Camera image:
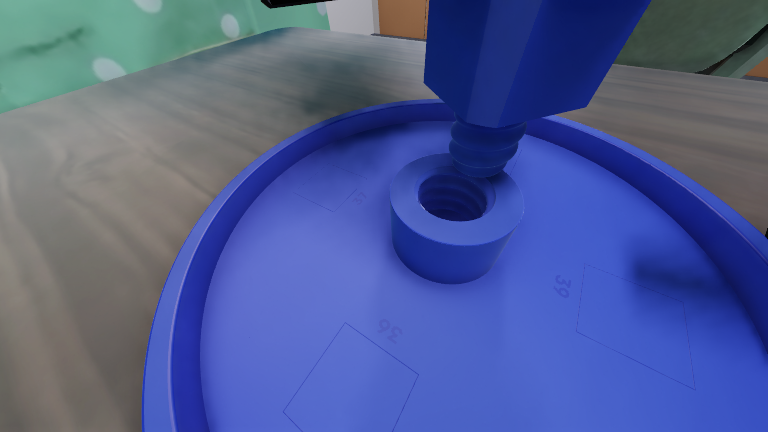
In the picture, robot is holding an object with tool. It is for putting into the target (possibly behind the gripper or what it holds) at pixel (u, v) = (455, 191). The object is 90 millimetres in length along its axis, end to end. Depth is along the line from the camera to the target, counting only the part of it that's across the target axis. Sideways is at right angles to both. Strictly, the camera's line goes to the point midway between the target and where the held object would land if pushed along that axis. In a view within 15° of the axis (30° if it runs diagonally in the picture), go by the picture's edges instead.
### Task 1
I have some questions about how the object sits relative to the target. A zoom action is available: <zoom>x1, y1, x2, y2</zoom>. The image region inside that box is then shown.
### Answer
<zoom>350, 0, 640, 290</zoom>
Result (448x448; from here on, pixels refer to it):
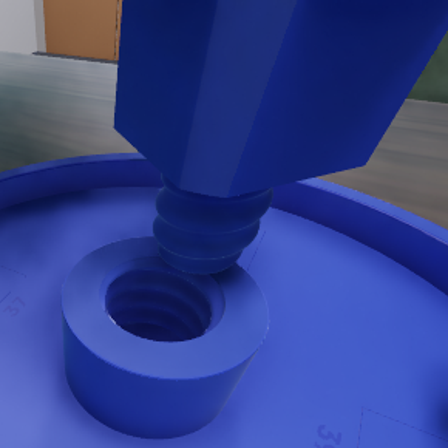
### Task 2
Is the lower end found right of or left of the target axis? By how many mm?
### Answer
right, 4.6 mm
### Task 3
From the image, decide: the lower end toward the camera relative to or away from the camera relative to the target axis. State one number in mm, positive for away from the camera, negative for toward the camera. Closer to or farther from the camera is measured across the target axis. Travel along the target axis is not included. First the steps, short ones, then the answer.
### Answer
Lower end at (195, 253), target at (162, 295)
Gap along the axis ≈ 0.7 mm
Pushed straight in, it lands at (194, 255)
Its miss has a component of 45.1 px away from the camera
Scale that way ≈ 2.86 px/mm
Offset = 45.1 / 2.86 = 15.8 mm
Answer: 15.8
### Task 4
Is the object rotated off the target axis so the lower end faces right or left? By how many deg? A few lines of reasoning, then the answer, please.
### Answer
Lower end at (195, 253)
30 mm back along its center line: (237, 114)
If it were straight, that would be at (235, 114)
The difference has a component of 2.1 px right
At about 6.14 px/mm, that's 2.1 / 6.14 = 0.3 mm
Its back end leans asin(0.3 / 30) = 1° that way, so its lower end points left
Answer: left, 1 degree
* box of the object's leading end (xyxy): [156, 231, 234, 278]
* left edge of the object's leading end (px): (157, 246)
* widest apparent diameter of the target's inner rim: 124 px
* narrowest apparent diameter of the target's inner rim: 82 px
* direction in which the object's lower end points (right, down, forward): [0.05, 0.64, 0.77]
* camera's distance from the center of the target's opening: 8.3 cm
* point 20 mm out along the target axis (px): (181, 212)
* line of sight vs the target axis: 47 degrees
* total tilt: 1 degree
